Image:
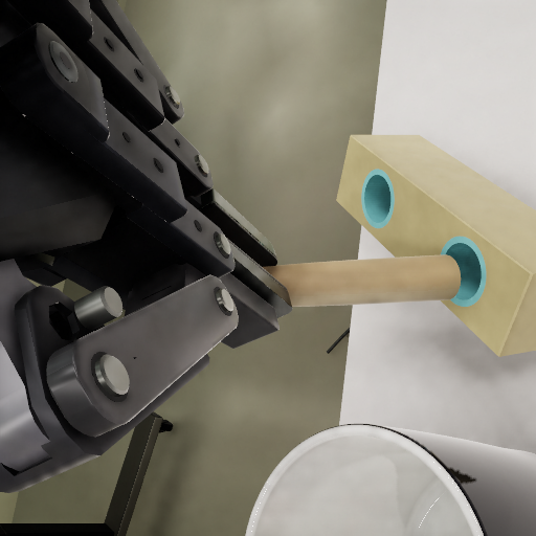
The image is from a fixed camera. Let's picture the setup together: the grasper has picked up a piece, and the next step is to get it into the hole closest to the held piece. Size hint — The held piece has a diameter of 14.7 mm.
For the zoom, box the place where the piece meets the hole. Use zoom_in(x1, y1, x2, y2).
zoom_in(266, 130, 536, 400)
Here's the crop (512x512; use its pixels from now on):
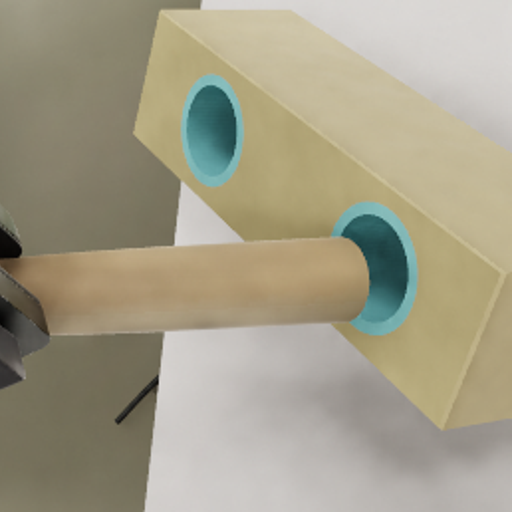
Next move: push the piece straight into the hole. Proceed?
Not yet. Tilt the piece's tail end 2.6° down in the image, pivoting on its leading end. Then slide it straight in.
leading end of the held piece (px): (340, 279)
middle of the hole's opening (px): (370, 268)
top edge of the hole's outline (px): (363, 214)
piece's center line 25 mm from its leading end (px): (216, 286)
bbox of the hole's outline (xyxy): [335, 214, 408, 322]
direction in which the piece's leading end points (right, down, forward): [0.92, -0.04, 0.40]
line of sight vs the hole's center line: 50.4°
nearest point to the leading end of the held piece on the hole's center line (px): (343, 271)
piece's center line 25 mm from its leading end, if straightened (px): (216, 293)
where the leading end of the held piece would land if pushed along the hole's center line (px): (366, 277)
